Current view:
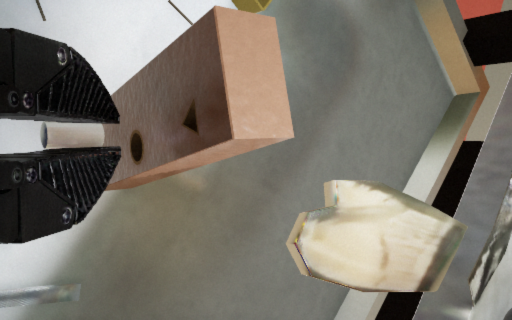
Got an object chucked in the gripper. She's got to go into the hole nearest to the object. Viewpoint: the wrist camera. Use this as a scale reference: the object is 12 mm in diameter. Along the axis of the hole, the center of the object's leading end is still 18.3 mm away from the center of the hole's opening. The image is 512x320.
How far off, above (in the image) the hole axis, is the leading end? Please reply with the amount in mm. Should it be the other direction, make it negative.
6.5

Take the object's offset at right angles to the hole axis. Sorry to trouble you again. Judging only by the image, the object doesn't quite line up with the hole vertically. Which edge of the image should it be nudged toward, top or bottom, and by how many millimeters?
Bottom, 6.5 mm

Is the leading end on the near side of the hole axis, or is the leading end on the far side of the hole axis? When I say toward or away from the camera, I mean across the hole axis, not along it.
near side

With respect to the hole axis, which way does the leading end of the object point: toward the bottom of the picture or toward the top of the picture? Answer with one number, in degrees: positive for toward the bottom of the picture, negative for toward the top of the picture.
1

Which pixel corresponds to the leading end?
(100, 135)

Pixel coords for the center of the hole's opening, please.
(136, 147)

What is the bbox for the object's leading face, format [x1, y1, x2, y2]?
[96, 122, 105, 147]

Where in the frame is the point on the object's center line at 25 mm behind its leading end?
(43, 135)

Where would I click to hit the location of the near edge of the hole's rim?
(142, 147)

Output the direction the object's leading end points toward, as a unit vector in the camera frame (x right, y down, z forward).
[0.77, -0.04, 0.64]

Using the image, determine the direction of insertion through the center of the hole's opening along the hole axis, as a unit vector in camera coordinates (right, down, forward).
[0.78, -0.06, 0.62]

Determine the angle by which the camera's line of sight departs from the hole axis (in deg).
67°

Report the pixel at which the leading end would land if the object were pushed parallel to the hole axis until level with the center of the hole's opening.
(137, 134)
